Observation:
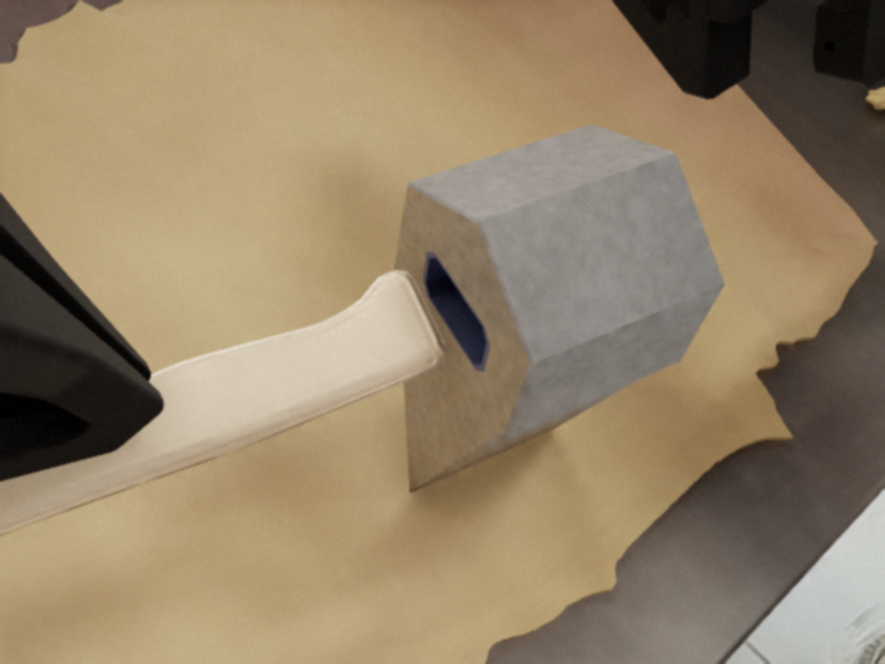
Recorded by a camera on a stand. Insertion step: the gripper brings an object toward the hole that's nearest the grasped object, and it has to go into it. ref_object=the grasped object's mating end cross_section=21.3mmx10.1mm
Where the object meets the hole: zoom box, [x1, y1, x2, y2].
[120, 40, 610, 530]
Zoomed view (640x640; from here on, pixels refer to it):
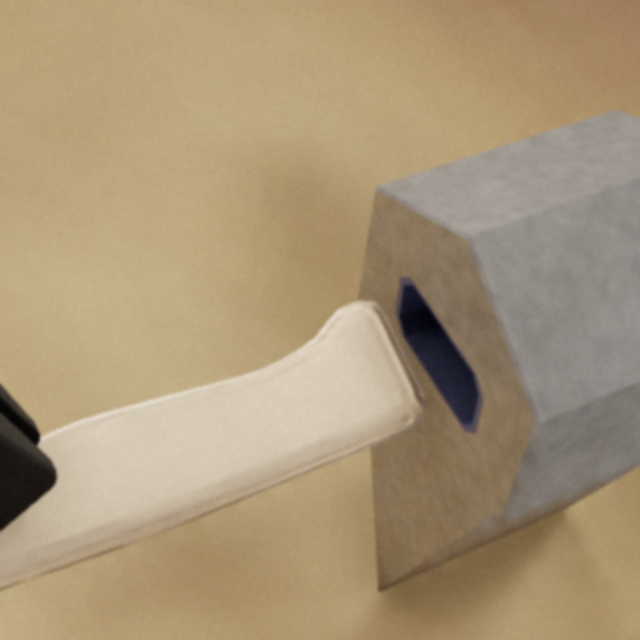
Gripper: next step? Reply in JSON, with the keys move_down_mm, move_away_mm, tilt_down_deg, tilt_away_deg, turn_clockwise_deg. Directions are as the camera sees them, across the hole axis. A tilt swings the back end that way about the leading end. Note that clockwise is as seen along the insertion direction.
{"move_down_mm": 1.1, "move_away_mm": -1.7, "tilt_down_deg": 0, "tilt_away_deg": -4, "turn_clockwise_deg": -17}
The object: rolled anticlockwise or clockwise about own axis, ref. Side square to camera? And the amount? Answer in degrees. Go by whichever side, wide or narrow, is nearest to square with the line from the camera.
14° anticlockwise
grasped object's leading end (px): (401, 360)
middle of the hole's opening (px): (437, 354)
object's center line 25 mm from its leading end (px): (254, 416)
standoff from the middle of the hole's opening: 5.4 mm
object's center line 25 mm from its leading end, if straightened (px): (256, 415)
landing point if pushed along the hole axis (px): (431, 349)
